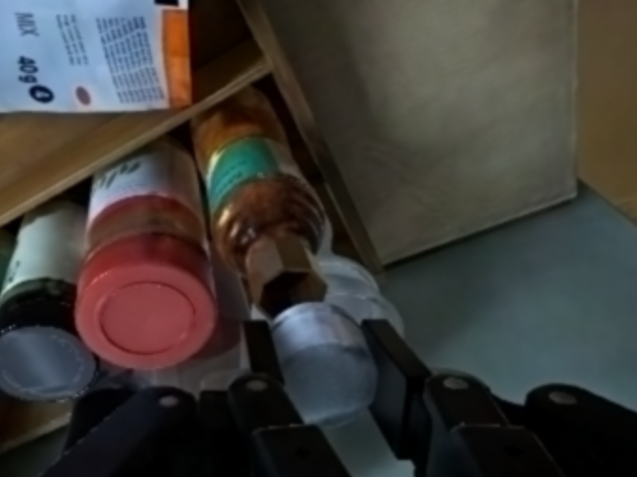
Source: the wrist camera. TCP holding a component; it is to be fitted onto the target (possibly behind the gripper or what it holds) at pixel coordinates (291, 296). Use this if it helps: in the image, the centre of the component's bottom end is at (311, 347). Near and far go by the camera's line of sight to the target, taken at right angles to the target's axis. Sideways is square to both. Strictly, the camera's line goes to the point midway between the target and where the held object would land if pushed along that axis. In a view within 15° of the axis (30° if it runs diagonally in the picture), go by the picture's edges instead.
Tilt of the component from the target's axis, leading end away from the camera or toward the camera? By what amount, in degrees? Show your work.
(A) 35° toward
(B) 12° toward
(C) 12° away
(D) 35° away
Leading end at (311, 347)
20 mm back along its center line: (325, 387)
If it were straight, that would be at (329, 399)
The difference has a component of 11.0 px toward the camera
At about 2.56 px/mm, that's 11.0 / 2.56 = 4.3 mm
Its back end leans asin(4.3 / 20) = 12° that way, so its leading end points away from the camera
Answer: C
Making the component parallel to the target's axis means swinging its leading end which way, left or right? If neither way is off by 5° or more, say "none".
none
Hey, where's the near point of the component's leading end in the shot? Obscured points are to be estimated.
(297, 304)
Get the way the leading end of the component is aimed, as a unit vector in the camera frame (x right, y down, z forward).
[0.01, -0.43, 0.90]
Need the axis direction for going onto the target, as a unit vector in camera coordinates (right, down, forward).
[-0.07, -0.60, 0.79]
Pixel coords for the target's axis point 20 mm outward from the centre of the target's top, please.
(304, 337)
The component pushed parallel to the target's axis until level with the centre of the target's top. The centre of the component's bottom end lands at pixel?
(292, 291)
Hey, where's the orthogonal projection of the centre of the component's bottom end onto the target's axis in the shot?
(309, 352)
